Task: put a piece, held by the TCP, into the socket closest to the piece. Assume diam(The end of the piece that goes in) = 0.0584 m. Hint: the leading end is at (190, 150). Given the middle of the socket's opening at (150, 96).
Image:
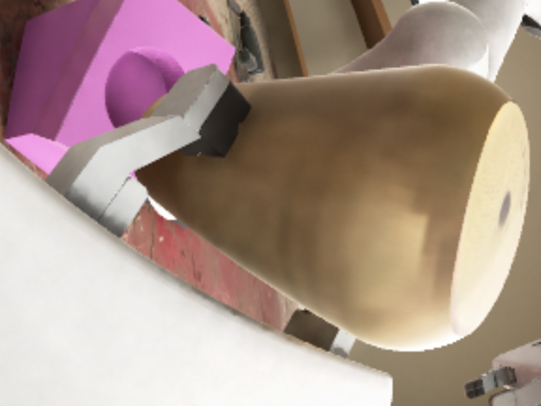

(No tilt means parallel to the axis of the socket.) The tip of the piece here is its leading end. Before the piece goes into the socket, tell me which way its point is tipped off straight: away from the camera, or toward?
Away
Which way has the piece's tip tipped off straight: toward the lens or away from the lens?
Away from the lens, by 11°.
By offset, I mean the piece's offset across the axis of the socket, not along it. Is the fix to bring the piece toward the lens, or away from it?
Away from the lens, 20 mm.
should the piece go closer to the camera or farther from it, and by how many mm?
farther from the camera, 20 mm
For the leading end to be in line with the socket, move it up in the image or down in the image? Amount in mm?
Up, 27 mm
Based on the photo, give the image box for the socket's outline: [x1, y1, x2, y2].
[104, 46, 189, 146]
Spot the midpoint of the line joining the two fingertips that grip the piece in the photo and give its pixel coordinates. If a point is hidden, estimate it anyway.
(298, 165)
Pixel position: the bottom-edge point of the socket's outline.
(146, 146)
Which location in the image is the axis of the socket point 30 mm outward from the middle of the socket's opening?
(178, 96)
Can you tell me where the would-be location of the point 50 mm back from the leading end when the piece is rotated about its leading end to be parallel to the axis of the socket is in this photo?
(276, 163)
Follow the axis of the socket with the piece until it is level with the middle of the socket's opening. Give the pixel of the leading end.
(119, 137)
